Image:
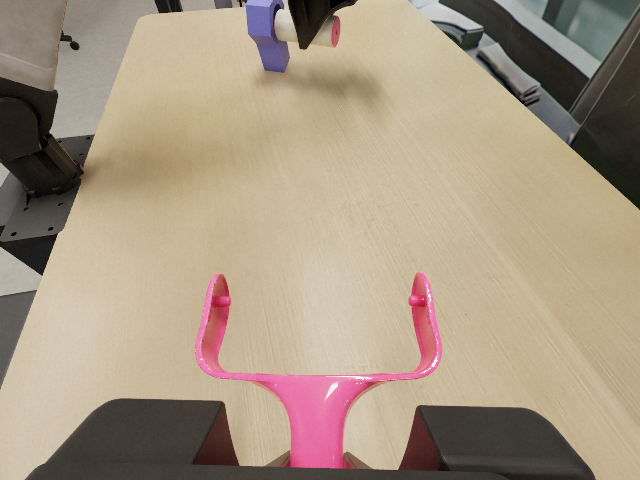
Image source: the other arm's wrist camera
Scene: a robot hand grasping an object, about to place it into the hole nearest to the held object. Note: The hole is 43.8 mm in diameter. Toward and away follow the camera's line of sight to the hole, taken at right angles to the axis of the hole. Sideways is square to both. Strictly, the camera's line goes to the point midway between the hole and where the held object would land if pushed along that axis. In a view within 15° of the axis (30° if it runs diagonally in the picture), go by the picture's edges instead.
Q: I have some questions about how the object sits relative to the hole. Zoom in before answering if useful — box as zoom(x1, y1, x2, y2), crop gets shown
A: zoom(230, 0, 350, 120)
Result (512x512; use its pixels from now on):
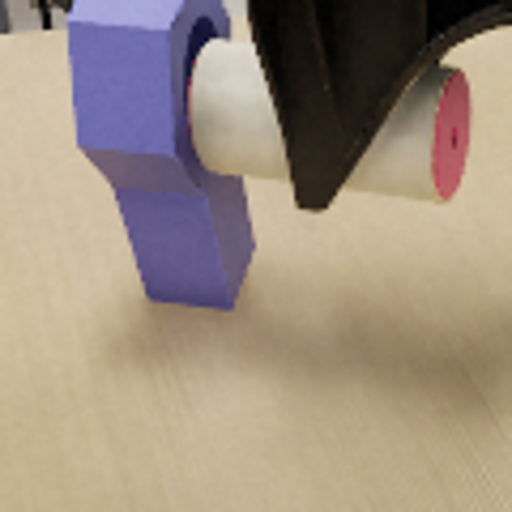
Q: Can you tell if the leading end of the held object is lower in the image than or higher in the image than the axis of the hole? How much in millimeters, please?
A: 6.7 mm lower
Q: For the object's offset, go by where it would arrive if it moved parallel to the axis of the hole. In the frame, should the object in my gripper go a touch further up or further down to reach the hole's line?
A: up
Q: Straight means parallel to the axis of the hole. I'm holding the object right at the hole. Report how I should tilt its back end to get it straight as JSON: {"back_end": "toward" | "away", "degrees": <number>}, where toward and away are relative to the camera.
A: {"back_end": "away", "degrees": 6}
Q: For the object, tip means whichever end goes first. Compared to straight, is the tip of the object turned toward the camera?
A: No
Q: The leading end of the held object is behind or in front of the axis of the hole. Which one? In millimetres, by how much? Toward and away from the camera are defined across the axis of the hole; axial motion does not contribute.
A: Hard to tell from this view: somewhere between 1.0 mm in front and 18.0 mm behind. I'd look again from closer, or from another side.
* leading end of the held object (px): (211, 107)
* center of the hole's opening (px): (204, 85)
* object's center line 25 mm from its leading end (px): (270, 114)
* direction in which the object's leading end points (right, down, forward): [-0.93, -0.27, 0.23]
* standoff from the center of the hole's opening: 2.6 mm
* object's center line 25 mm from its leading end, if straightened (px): (272, 113)
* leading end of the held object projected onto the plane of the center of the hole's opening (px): (205, 106)
